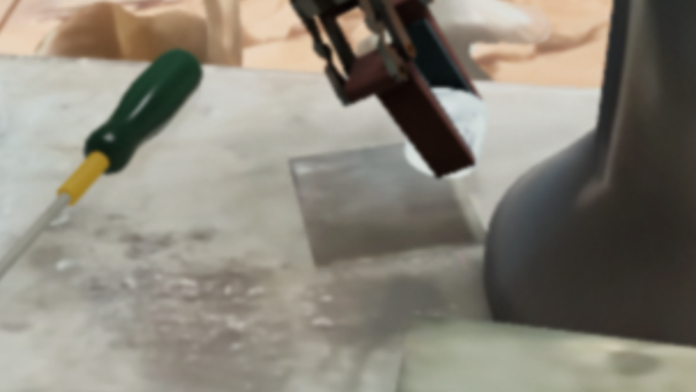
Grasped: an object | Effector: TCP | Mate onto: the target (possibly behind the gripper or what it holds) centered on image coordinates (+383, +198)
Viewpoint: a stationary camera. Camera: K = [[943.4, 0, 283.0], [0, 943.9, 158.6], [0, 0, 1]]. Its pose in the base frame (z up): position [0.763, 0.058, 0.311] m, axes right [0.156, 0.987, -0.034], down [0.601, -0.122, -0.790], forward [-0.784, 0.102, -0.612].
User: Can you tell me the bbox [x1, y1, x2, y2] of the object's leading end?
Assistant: [404, 131, 480, 177]

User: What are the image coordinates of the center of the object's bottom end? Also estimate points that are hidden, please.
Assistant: (442, 153)

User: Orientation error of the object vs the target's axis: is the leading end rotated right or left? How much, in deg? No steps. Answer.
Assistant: left, 4°

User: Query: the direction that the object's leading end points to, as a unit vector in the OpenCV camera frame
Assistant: [-0.03, 0.79, 0.62]

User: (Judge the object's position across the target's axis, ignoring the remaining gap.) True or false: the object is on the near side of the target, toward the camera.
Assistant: False

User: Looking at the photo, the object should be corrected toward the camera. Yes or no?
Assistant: Yes

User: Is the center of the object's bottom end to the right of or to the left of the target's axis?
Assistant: right

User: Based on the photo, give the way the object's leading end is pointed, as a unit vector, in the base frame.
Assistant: [-0.02, -0.06, -1.00]

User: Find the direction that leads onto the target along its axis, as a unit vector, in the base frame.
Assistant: [0.00, 0.00, -1.00]

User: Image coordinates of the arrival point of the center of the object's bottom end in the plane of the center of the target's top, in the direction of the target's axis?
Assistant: (441, 168)

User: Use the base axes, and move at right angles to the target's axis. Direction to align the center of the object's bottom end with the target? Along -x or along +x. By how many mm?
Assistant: +x, 17.3 mm

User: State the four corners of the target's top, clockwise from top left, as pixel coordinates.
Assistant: (286, 156), (440, 137), (493, 246), (316, 270)

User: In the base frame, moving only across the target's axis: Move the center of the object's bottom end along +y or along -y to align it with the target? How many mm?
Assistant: -y, 34.5 mm

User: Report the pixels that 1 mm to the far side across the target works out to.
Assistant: 1.3

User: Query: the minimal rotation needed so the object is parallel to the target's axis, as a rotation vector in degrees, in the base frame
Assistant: [4, -1, 0]

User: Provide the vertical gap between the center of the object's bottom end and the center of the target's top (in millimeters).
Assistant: 9.7 mm
